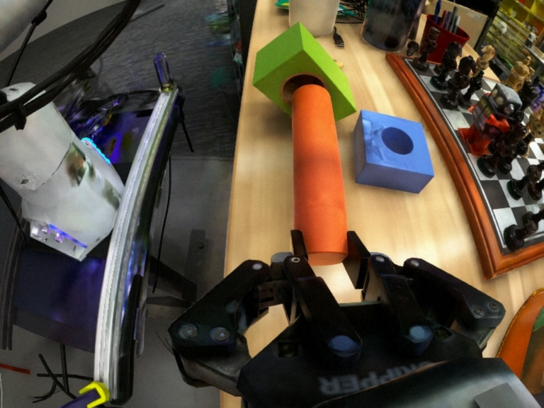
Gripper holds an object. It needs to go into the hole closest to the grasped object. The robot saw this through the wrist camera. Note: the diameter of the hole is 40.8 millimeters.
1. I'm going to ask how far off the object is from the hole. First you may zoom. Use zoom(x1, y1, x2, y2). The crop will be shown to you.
zoom(240, 50, 420, 230)
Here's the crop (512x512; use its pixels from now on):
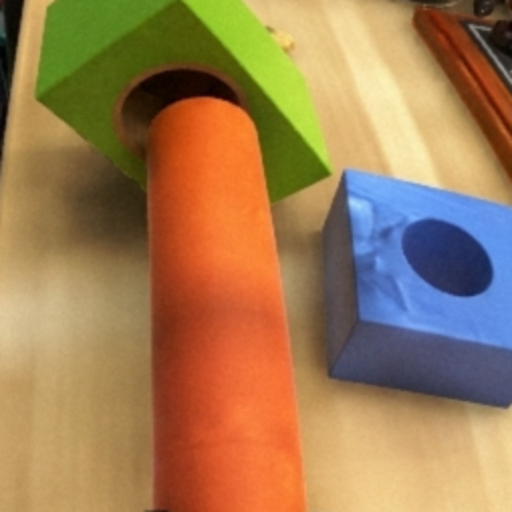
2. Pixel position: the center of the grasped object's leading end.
(201, 139)
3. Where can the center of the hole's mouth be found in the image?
(181, 118)
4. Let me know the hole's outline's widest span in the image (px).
122 px
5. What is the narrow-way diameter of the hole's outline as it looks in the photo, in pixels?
94 px
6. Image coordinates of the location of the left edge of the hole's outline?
(120, 125)
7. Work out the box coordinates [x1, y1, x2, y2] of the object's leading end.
[145, 96, 256, 178]
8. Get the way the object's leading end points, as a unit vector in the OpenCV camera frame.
[0.03, -0.90, 0.44]
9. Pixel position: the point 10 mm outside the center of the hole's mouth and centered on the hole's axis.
(183, 137)
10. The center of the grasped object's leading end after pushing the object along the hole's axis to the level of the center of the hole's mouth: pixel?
(200, 128)
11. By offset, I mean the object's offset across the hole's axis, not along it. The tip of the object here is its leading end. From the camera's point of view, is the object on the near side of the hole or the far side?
The far side.
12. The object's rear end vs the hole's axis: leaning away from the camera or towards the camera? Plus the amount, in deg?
Away, 1.3°
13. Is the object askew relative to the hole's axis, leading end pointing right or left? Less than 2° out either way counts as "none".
none
